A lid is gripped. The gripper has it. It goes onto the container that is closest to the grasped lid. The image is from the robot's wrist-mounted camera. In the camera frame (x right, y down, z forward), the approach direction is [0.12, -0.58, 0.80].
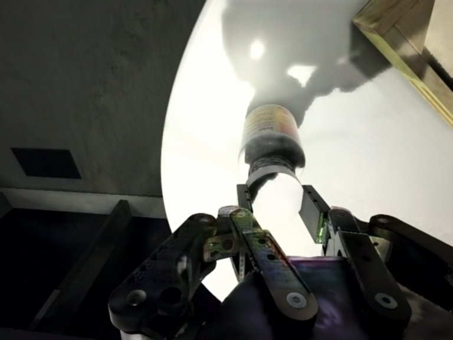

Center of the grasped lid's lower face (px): (271, 191)
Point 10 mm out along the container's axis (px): (272, 192)
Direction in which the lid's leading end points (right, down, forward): [-0.01, -0.39, 0.92]
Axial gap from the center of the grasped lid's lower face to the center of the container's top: 14.2 mm
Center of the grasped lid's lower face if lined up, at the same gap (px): (272, 196)
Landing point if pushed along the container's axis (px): (271, 179)
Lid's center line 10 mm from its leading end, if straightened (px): (272, 201)
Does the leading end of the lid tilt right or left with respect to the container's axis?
Left
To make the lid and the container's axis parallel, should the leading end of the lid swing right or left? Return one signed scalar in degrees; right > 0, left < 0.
9
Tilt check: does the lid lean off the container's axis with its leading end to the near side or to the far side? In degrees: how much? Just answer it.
12 degrees to the far side
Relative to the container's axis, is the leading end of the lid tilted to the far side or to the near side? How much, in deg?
12 degrees to the far side
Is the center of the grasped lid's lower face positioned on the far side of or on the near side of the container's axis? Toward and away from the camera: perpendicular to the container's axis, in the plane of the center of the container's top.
Near side
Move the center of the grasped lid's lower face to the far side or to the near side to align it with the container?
Far side
